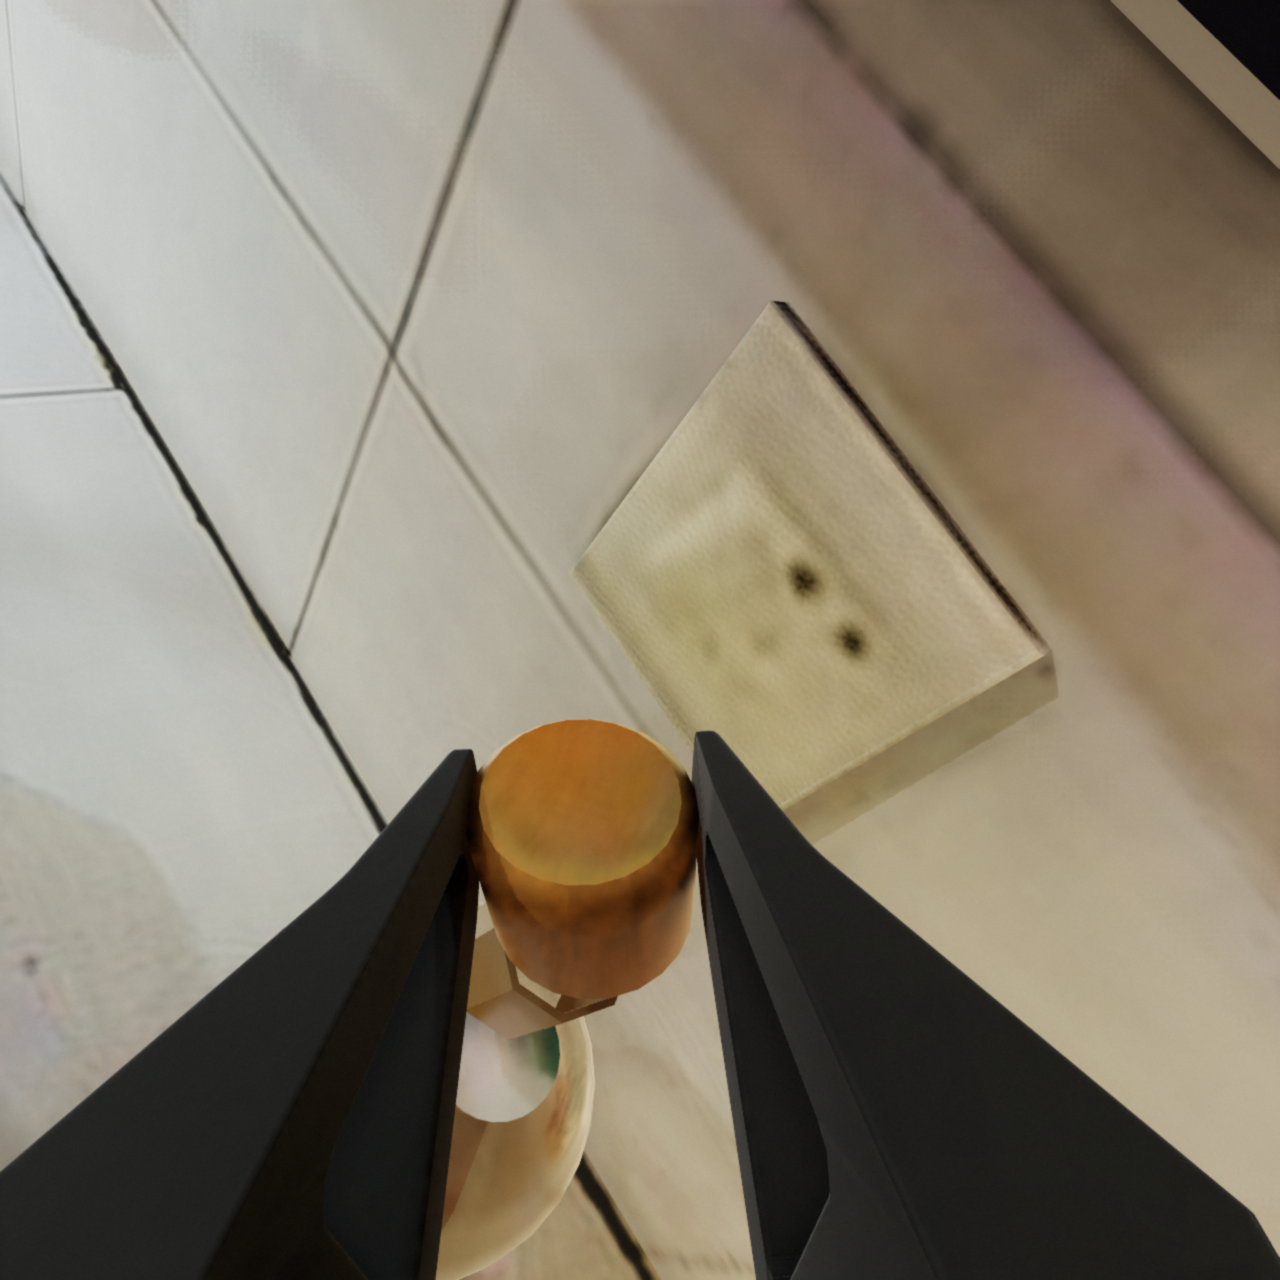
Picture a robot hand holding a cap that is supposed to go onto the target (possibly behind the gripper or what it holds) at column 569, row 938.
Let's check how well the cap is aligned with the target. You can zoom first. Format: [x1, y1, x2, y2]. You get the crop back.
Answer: [370, 640, 820, 1090]
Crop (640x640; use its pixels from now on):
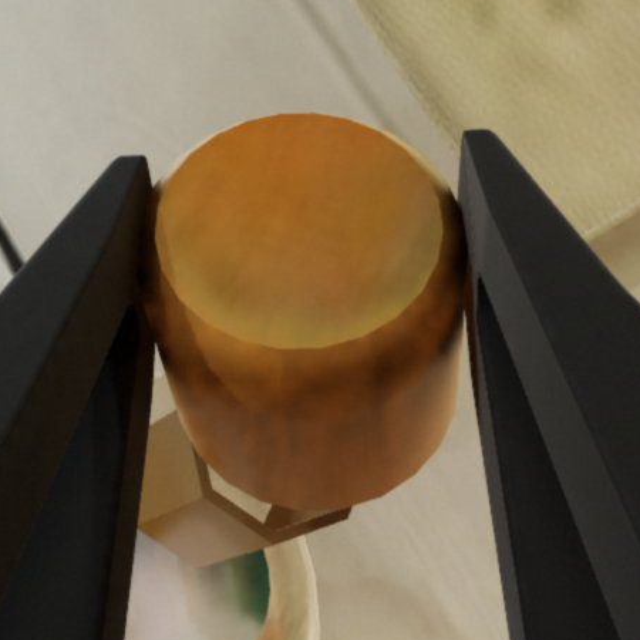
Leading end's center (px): (317, 364)
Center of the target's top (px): (284, 424)
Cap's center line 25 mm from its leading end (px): (315, 239)
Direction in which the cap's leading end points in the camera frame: [-0.04, 0.75, 0.67]
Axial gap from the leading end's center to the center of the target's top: 19.6 mm
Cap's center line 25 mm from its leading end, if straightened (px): (431, 302)
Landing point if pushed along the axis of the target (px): (248, 402)

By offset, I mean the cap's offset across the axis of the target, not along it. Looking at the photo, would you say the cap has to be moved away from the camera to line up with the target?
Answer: Yes

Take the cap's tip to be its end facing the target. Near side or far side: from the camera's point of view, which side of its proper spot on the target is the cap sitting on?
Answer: Near side

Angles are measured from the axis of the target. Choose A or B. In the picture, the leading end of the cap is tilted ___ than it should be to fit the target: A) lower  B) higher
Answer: A

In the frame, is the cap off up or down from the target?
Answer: up

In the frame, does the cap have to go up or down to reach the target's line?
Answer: It has to go down in the frame.

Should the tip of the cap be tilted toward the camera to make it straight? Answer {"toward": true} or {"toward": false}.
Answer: {"toward": true}

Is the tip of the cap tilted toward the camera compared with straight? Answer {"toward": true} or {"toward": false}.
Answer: {"toward": false}
